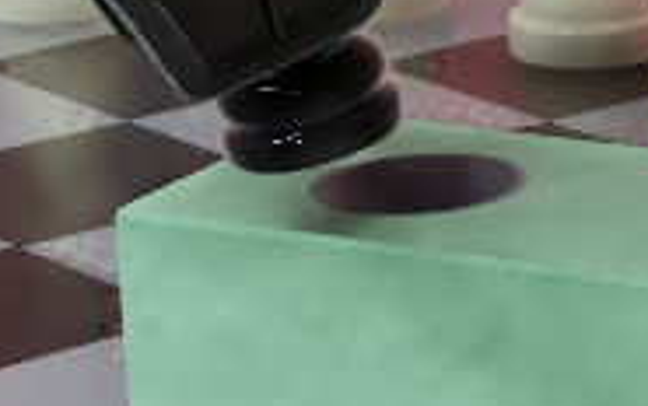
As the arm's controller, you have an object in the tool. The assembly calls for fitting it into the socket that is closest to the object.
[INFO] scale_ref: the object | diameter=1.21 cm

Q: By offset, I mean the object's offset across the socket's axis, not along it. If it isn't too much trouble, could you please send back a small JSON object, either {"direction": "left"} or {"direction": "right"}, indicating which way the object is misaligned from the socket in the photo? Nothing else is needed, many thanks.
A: {"direction": "left"}
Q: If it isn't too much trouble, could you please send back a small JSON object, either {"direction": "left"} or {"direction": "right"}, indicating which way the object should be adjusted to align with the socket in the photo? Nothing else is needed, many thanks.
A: {"direction": "right"}
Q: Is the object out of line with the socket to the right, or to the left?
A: left
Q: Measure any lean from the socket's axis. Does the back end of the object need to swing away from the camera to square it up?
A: Yes
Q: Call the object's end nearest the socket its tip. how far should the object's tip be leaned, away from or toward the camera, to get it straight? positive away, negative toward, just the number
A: -4°
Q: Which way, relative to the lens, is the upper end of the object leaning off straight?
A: Toward the lens
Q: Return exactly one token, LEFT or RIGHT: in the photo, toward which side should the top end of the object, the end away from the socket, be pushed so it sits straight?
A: RIGHT
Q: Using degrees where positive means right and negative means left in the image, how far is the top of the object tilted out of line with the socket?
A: -12°
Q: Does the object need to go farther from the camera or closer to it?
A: Farther from the camera, by 6.6 mm.
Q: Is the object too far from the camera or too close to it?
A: Too close to the camera, by 6.6 mm.
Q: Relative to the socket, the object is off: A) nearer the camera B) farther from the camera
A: A
